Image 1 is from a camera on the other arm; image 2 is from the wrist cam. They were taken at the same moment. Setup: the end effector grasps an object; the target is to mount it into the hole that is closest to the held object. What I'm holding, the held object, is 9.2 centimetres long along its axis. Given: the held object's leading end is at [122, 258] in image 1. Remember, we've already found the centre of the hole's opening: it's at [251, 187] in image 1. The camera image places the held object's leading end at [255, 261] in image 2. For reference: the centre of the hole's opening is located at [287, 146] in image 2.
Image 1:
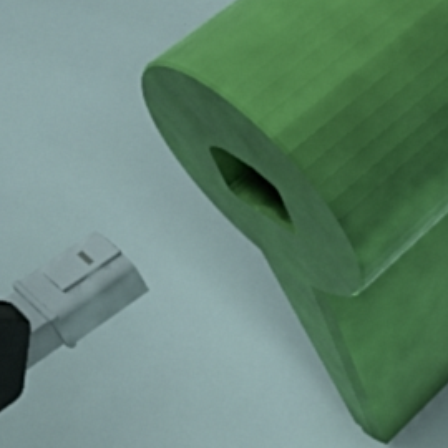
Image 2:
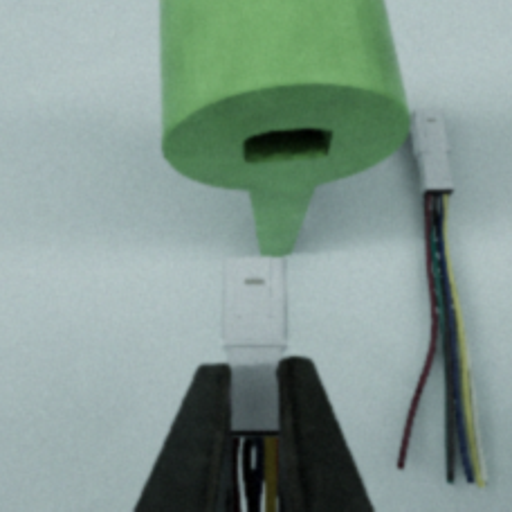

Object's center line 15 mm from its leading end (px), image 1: [33, 316]
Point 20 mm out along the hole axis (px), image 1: [150, 270]
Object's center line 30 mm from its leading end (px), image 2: [247, 459]
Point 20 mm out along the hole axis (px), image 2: [299, 252]
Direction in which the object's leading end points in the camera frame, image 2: [0.04, -0.88, 0.48]
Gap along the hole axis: 20 mm
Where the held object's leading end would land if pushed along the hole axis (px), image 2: [245, 155]
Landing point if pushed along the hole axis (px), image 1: [223, 177]
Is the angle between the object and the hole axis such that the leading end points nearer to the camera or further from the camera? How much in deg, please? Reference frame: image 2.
Further, 0.9°
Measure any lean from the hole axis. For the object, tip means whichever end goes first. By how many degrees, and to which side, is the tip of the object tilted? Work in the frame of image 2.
7.2° to the right
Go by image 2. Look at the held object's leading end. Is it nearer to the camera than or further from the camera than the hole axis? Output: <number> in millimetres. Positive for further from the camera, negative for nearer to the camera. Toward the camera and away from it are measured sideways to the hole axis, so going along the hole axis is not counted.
+2
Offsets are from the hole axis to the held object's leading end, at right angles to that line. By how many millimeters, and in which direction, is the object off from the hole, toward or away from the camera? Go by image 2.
2 mm away from the camera
